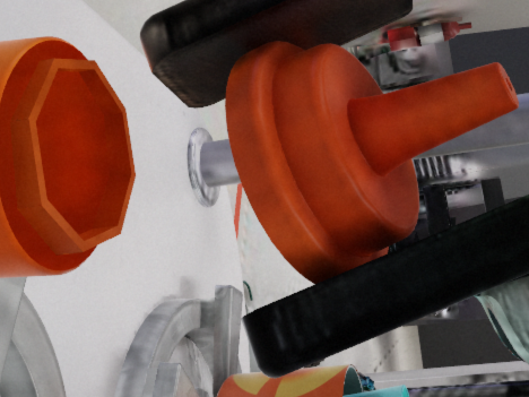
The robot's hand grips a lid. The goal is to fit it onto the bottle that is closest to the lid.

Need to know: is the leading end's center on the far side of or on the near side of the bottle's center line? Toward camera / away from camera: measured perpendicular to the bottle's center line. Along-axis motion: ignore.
far side
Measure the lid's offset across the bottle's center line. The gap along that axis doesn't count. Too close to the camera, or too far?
Too far.
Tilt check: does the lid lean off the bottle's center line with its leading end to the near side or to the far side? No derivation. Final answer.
far side
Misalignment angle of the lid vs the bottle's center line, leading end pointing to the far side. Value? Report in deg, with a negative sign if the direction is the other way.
+14
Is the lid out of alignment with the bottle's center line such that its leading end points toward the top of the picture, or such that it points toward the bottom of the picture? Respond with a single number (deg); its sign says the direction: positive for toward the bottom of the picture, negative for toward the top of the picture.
+16
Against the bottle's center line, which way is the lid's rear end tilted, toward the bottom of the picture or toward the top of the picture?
up
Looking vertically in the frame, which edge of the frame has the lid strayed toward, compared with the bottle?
The bottom edge
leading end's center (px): (299, 167)
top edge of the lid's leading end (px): (253, 55)
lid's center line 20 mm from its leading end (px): (425, 107)
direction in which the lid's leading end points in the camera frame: [-0.82, 0.43, 0.38]
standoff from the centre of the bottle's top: 3.1 cm
